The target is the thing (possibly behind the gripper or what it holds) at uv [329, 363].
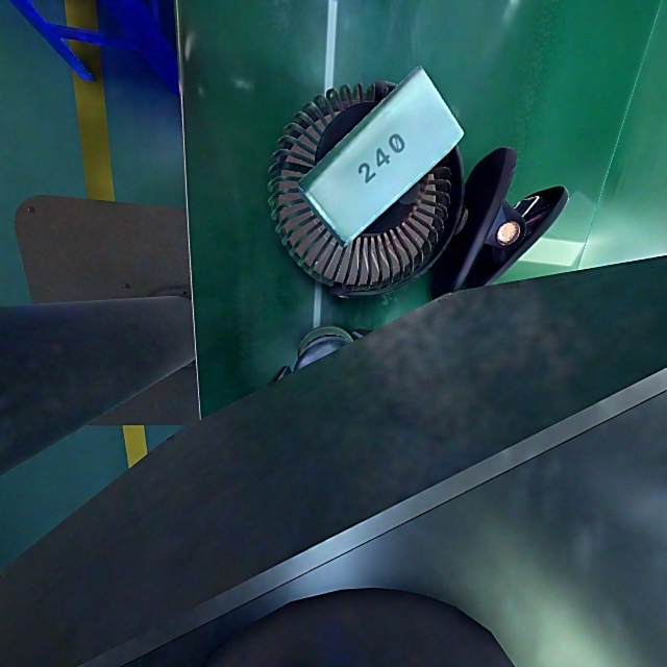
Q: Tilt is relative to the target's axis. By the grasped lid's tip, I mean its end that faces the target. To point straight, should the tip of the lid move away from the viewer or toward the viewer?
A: toward
